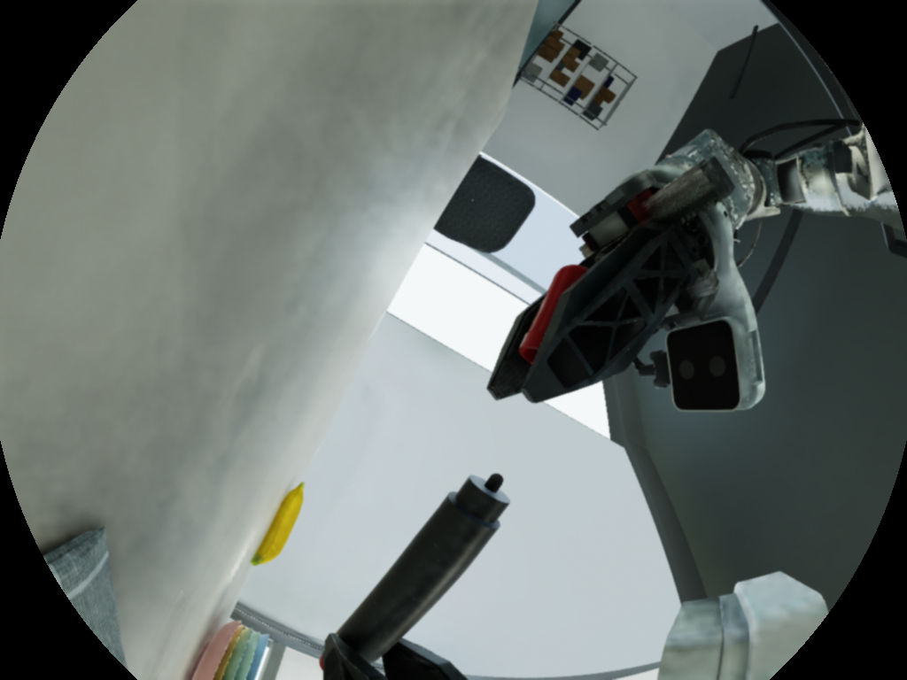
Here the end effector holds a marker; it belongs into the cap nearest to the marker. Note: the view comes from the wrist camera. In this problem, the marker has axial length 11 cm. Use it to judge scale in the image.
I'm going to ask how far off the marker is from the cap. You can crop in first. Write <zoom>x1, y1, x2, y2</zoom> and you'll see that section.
<zoom>360, 290, 730, 660</zoom>
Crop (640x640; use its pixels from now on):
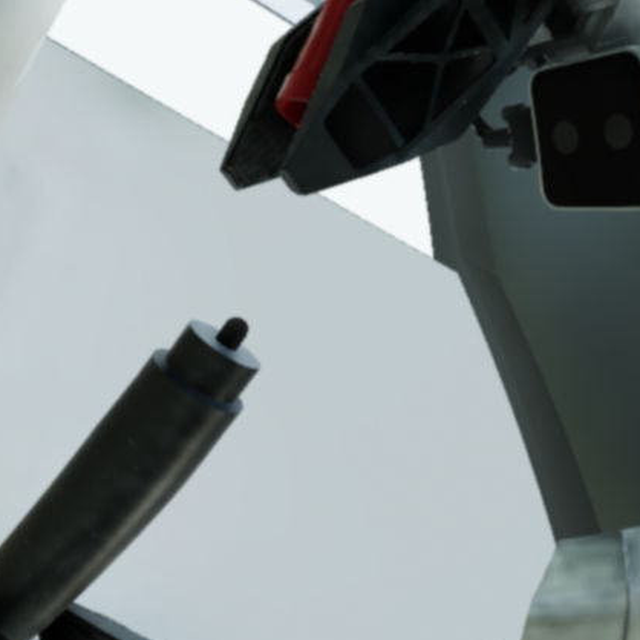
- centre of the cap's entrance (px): (322, 123)
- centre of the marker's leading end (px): (243, 318)
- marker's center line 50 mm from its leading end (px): (85, 521)
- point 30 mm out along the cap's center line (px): (247, 282)
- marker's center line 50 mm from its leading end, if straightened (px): (104, 552)
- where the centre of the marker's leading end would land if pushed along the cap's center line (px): (333, 127)
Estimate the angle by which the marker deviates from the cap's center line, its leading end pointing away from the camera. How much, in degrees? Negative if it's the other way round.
-7
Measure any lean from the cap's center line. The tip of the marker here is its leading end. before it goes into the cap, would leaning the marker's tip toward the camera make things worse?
yes
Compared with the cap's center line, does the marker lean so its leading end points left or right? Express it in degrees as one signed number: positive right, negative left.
7
